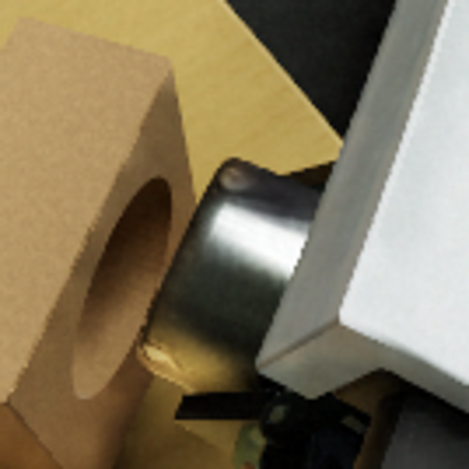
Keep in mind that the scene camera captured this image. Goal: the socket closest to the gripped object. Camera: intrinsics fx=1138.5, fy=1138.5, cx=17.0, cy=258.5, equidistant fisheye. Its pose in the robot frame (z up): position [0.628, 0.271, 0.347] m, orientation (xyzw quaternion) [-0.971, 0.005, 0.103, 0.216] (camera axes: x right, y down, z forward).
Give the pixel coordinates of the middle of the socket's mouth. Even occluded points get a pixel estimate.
(125, 289)
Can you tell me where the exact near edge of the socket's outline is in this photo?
(91, 279)
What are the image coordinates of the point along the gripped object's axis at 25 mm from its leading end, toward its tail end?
(271, 299)
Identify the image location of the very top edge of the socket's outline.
(165, 176)
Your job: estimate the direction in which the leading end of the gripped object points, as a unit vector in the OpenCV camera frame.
[-0.89, -0.41, 0.19]
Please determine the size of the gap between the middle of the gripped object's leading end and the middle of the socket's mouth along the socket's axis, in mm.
10.9 mm
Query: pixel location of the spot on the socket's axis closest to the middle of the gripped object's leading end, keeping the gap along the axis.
(164, 303)
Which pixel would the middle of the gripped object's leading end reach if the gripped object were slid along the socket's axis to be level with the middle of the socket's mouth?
(140, 243)
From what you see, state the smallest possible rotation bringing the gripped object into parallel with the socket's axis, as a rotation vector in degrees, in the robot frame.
[-4, -10, 1]
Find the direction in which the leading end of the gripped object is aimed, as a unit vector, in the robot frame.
[-0.89, 0.42, 0.18]
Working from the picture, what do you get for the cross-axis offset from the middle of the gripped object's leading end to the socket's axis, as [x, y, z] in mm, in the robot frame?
[-4.6, -10.1, -5.1]
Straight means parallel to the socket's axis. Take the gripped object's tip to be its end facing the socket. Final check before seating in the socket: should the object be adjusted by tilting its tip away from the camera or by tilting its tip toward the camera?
It should be adjusted by tilting its tip 10° away from the camera.
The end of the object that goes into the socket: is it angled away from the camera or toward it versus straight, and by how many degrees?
Toward the camera, 10°
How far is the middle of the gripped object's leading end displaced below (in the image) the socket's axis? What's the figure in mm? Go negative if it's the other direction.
-12.2
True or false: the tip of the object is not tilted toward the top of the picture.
False
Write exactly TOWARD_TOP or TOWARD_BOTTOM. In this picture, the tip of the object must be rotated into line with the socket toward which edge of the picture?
TOWARD_BOTTOM
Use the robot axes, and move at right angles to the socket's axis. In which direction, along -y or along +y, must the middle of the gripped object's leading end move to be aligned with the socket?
-y
